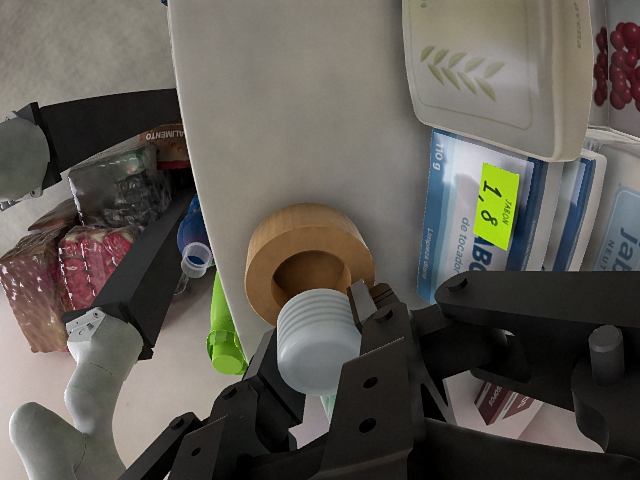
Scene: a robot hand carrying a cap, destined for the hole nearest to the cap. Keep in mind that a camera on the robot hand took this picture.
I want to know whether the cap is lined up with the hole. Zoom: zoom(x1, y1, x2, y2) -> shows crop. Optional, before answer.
zoom(210, 250, 390, 430)
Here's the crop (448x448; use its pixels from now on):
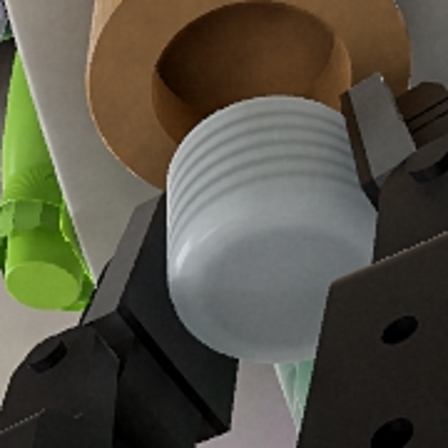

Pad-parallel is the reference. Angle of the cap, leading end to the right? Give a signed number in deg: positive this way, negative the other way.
0

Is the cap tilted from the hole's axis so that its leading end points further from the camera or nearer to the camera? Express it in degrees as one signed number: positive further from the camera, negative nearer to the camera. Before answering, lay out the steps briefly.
If it were straight, the cap would be seen about 43° from end-on
It's seen about 37° from end-on
Its tail end leans 43 - 37 = 6° nearer to the camera, so its leading end points further from the camera
So: 6

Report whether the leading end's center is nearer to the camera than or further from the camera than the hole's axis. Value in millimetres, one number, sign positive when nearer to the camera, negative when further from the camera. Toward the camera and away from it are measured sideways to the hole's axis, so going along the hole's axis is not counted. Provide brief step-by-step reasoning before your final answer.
Leading end at (271, 186), hole at (252, 89)
Gap along the axis ≈ 14.6 mm
Pushed straight in, it lands at (259, 124)
Its miss has a component of 35.7 px further from the camera
Scale that way ≈ 5.07 px/mm
Offset = 35.7 / 5.07 = 7.0 mm
So: -7.0

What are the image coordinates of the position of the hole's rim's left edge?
(152, 107)

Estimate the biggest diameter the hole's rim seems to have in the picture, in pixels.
202 px

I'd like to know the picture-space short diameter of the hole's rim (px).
164 px

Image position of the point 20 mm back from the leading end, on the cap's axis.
(288, 279)

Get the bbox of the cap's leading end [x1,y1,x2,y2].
[166, 95, 374, 264]

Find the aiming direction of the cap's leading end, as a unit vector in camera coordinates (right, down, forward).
[-0.10, -0.36, 0.93]

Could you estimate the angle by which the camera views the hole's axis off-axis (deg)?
36 degrees

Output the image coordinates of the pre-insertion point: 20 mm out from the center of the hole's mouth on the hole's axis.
(269, 176)

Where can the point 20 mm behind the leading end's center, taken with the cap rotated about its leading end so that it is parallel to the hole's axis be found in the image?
(292, 291)
